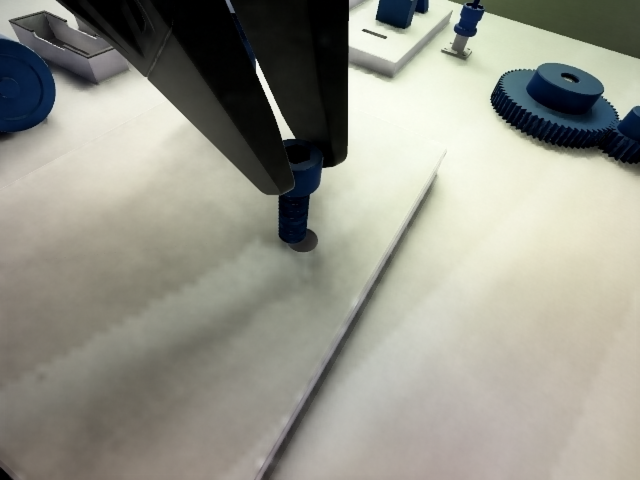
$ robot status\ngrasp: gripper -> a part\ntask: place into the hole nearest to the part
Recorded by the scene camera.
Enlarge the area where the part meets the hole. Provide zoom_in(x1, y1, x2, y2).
zoom_in(230, 150, 380, 300)
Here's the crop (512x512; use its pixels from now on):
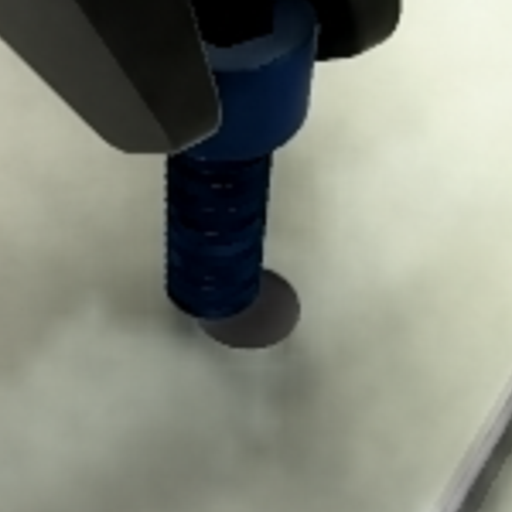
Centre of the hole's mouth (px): x=246, y=305
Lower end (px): x=212, y=285
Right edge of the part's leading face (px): x=260, y=289
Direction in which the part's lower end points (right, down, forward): [-0.09, 0.64, 0.76]
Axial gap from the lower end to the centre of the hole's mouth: 0.2 mm
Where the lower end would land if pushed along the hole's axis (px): x=212, y=287

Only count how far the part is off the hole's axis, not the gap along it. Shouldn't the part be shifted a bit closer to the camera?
Yes

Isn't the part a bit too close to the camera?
No

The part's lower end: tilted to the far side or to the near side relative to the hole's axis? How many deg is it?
Near side, 1°

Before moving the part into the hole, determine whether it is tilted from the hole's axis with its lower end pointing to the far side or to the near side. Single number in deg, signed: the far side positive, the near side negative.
-1
